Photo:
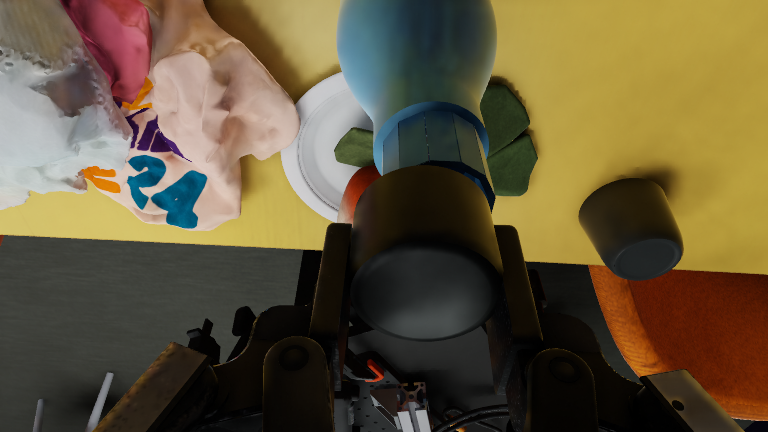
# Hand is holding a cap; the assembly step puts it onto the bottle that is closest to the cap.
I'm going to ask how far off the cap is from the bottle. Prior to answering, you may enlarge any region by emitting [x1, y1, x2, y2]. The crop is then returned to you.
[290, 130, 540, 380]
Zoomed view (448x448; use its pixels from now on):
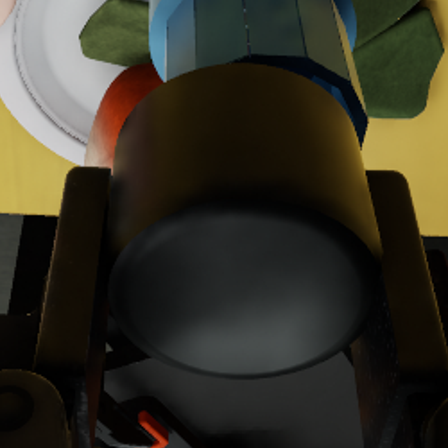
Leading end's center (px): [235, 163]
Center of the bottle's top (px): [264, 137]
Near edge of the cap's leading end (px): [224, 61]
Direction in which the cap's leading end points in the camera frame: [0.04, -0.63, 0.77]
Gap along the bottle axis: 3.6 mm
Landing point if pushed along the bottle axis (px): [234, 147]
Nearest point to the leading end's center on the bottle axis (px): [266, 152]

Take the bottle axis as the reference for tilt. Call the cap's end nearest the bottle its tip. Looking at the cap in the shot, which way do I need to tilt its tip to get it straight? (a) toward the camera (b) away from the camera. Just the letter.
a

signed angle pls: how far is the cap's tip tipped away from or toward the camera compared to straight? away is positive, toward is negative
+3°

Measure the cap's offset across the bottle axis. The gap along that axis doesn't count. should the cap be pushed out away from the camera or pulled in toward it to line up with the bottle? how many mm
pulled in toward the camera, 1.6 mm

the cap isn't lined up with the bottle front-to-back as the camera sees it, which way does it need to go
forward, toward the camera

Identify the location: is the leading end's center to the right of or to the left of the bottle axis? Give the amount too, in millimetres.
Left, 4.8 mm

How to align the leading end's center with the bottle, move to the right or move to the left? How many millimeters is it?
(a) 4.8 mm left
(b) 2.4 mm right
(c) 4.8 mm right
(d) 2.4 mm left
c

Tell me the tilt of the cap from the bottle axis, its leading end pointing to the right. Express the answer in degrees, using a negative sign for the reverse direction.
1
